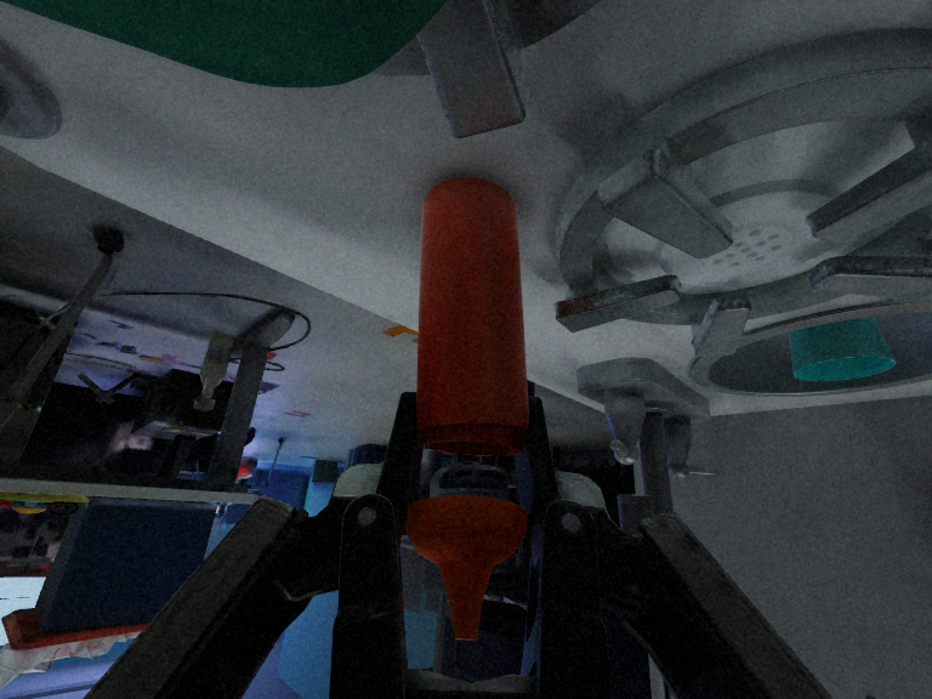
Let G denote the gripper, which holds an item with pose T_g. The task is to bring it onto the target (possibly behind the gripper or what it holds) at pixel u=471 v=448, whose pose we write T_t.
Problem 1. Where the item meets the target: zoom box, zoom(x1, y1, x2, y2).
zoom(300, 330, 650, 680)
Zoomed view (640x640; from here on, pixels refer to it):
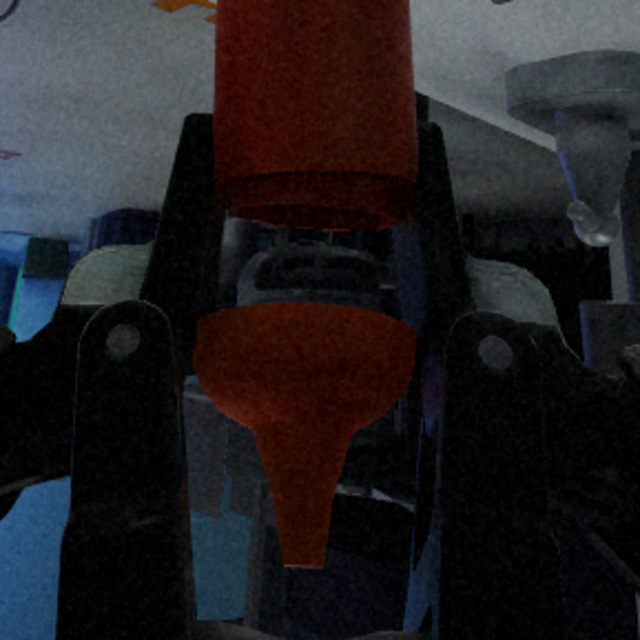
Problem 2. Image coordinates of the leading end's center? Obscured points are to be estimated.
(303, 336)
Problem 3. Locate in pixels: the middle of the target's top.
(313, 217)
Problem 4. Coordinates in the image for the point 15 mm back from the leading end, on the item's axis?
(298, 445)
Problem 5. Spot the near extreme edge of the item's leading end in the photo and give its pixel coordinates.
(305, 298)
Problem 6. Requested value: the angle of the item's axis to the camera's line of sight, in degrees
74
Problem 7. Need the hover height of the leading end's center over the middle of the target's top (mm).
18
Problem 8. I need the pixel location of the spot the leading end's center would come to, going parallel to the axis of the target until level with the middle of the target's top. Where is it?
(310, 217)
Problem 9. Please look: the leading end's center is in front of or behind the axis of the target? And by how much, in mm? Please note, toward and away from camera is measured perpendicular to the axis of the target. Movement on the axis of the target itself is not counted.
Unclear from this view: probably between 5 mm in front and 6 mm behind. I'd look again from closer, or from another side.
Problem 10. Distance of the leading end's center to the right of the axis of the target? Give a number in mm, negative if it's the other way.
-1
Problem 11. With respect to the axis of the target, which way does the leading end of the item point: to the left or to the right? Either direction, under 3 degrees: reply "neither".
neither
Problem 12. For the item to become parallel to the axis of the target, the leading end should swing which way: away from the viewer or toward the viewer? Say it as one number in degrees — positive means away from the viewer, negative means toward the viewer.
-16
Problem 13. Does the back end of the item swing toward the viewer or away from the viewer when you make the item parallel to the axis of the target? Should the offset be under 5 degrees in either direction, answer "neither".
away
